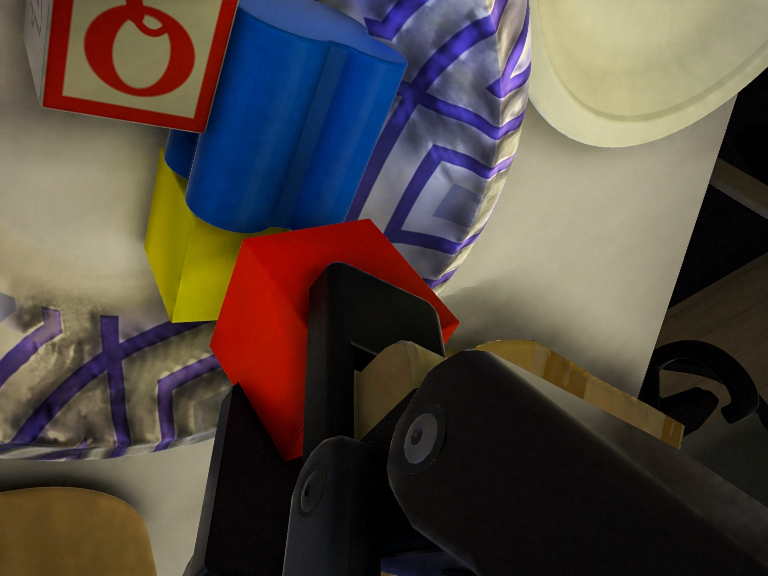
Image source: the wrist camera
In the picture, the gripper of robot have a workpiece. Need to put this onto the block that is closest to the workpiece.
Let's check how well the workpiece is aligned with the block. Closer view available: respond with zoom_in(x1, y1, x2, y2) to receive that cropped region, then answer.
zoom_in(70, 90, 410, 430)
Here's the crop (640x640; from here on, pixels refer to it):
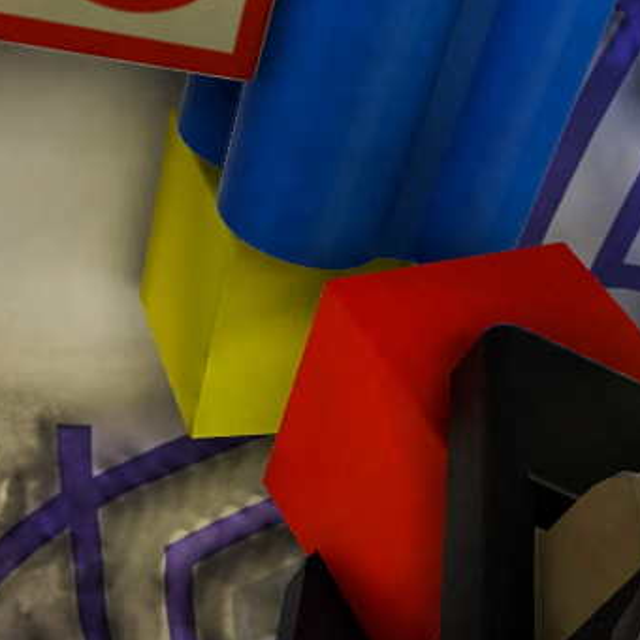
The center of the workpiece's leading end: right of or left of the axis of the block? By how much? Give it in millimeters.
Right, 6.8 mm
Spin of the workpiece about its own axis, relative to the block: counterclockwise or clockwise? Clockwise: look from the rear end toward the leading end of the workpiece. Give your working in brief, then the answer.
Across its leading end, its midline runs from (289,388) to (518,336)
Matched to the block, that would run from (291,384) to (516,340)
So it's rolled about 3° counterclockwise
So: Counterclockwise
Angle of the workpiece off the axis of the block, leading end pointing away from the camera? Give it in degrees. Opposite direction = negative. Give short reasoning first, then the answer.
Leading end at (413,360)
10 mm back along its center line: (463,429)
If it were straight, that would be at (450,422)
The difference has a component of 14.7 px away from the camera
At about 6.49 px/mm, that's 14.7 / 6.49 = 2.3 mm
Its rear end leans asin(2.3 / 10) = 13° that way, so its leading end points towards the camera
So: -13
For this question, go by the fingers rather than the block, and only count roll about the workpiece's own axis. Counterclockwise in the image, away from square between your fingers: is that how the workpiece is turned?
Yes
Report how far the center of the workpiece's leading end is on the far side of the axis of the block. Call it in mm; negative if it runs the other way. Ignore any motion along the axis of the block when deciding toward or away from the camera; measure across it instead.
-8.6
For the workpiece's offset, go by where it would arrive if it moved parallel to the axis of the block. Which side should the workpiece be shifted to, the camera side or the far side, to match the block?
The far side, 8.6 mm.
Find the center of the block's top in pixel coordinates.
(332,343)
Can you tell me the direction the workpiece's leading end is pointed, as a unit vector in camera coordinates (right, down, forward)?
[-0.58, -0.70, 0.42]
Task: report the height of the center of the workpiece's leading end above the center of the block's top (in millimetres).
17.4 mm
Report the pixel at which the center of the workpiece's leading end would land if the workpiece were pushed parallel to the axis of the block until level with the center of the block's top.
(357,266)
